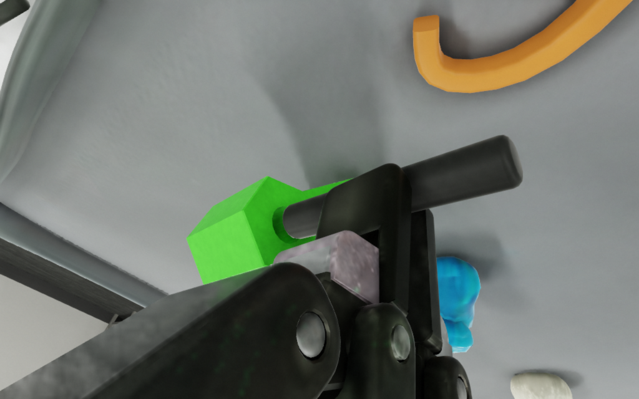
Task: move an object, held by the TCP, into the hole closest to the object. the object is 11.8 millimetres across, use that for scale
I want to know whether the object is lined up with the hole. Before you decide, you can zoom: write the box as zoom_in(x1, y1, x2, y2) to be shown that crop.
zoom_in(240, 160, 340, 260)
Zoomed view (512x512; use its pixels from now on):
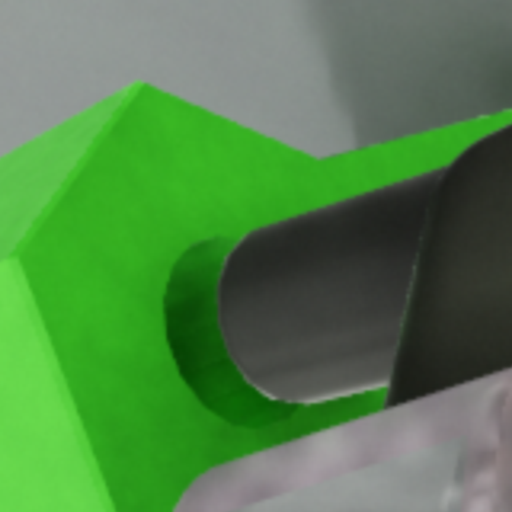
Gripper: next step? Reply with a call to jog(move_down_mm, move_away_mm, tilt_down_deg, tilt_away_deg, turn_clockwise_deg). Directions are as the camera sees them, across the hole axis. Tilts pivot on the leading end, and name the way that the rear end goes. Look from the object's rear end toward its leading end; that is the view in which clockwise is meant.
jog(0.0, 4.2, -4, 1, 0)
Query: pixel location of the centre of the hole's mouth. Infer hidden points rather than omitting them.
[241, 331]
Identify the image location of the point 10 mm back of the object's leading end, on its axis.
[382, 286]
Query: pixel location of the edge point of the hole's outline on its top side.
[204, 237]
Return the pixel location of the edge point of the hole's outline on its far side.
[304, 306]
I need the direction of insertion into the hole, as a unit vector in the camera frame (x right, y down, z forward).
[-0.73, 0.31, 0.61]
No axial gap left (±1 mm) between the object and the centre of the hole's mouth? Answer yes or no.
no
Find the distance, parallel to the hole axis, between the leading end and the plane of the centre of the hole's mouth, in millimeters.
7 mm
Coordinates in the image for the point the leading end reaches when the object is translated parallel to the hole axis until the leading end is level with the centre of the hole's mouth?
[201, 346]
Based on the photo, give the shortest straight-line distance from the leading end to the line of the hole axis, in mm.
4 mm
